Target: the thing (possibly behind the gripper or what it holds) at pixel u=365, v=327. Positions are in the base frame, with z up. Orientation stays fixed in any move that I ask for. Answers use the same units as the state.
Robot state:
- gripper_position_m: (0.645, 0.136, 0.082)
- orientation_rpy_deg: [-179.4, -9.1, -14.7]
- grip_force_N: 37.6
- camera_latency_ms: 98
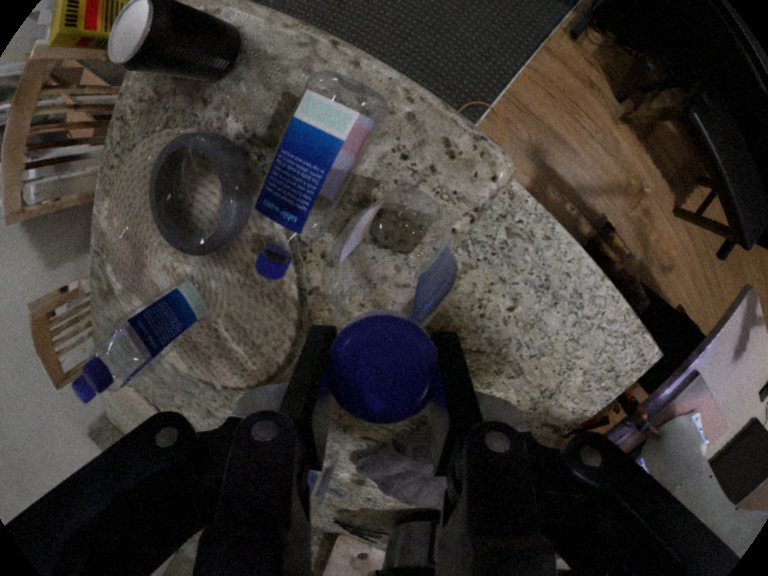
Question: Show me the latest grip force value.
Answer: 37.6 N
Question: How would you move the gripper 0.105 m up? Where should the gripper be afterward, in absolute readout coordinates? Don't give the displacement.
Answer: (0.645, 0.136, 0.187)
